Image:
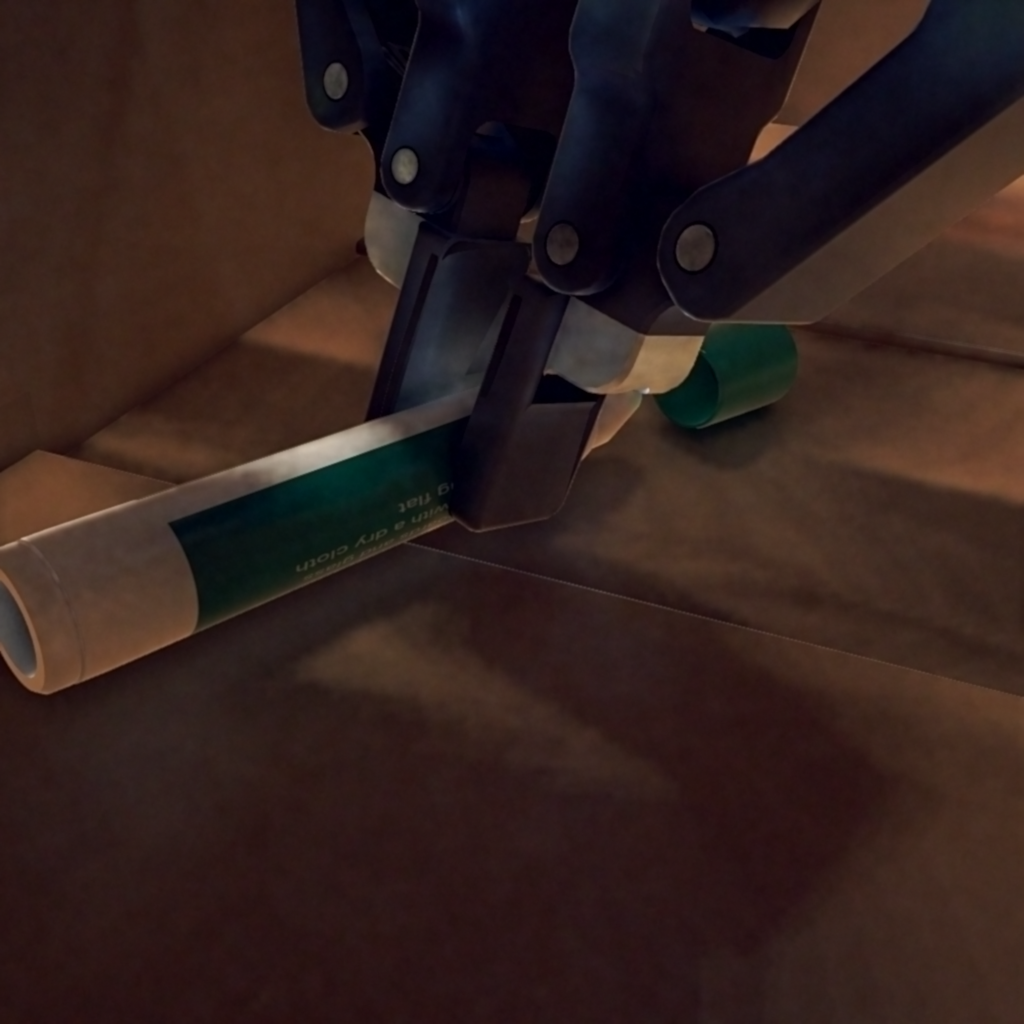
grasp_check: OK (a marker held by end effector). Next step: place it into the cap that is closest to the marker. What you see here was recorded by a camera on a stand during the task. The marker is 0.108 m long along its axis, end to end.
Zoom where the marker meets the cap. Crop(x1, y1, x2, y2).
crop(540, 270, 750, 480)
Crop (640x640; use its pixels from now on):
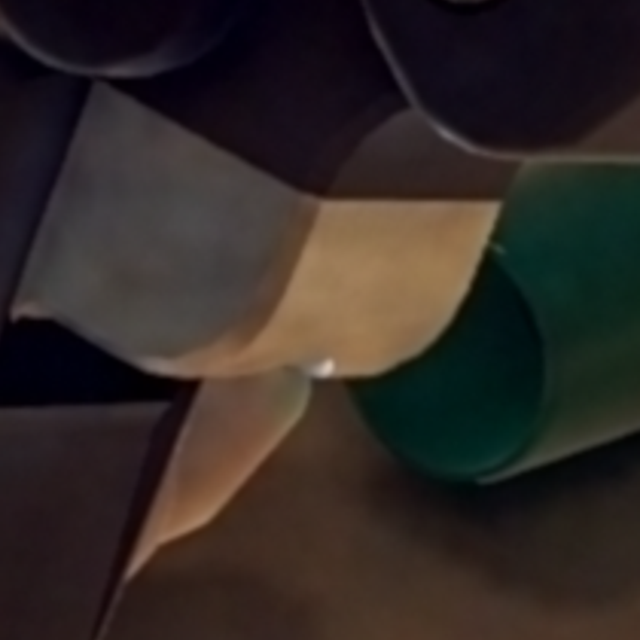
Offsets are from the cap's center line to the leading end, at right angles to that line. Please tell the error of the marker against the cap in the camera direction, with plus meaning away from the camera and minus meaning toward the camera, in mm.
+3.5 mm
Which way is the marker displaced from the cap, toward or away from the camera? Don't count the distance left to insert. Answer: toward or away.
away
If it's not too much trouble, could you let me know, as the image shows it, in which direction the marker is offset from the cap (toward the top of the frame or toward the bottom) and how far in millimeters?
Toward the top of the frame, 3.5 mm
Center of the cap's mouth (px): (441, 353)
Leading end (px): (256, 366)
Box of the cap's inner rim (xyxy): [341, 231, 545, 472]
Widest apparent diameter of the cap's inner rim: 248 px
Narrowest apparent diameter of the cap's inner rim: 193 px
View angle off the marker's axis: 42°
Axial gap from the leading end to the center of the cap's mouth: 11.4 mm
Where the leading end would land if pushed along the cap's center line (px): (376, 317)
